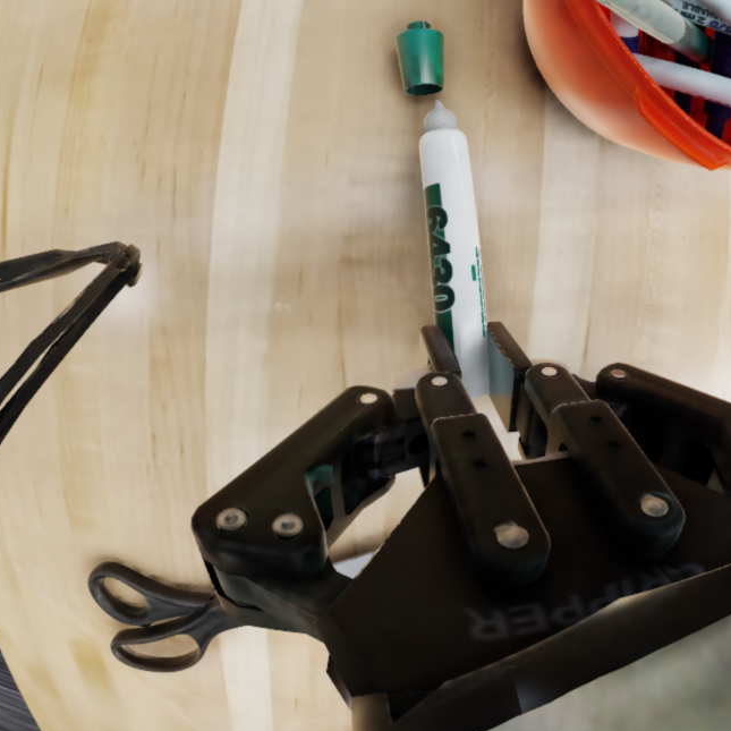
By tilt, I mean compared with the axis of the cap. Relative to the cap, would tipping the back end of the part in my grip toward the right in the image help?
No
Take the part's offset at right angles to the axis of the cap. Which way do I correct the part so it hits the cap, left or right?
left
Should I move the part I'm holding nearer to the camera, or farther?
I should move it farther.
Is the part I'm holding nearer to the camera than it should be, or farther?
It's nearer than it should be.
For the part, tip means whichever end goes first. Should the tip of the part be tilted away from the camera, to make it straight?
No
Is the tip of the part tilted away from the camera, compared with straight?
Yes
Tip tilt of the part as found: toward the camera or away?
As found, the tip is tilted 10.1° away from the camera.
